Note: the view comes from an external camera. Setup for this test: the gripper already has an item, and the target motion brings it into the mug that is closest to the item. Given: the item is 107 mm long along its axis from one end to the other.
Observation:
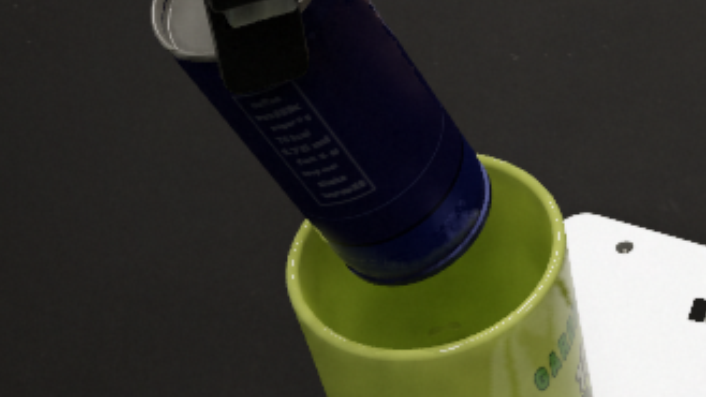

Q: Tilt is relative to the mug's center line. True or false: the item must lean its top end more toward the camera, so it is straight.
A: False
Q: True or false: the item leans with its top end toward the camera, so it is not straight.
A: True
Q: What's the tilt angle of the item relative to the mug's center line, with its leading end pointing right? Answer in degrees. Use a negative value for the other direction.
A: 15
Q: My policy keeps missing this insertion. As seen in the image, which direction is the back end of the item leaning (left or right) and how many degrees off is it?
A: Left, 15 degrees
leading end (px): (415, 216)
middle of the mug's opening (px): (424, 248)
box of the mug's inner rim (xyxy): [297, 157, 553, 348]
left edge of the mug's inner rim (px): (296, 282)
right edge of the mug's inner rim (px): (551, 214)
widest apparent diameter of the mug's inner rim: 261 px
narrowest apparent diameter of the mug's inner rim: 184 px
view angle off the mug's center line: 45°
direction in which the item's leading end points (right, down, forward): [0.40, 0.54, 0.74]
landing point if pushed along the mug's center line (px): (424, 249)
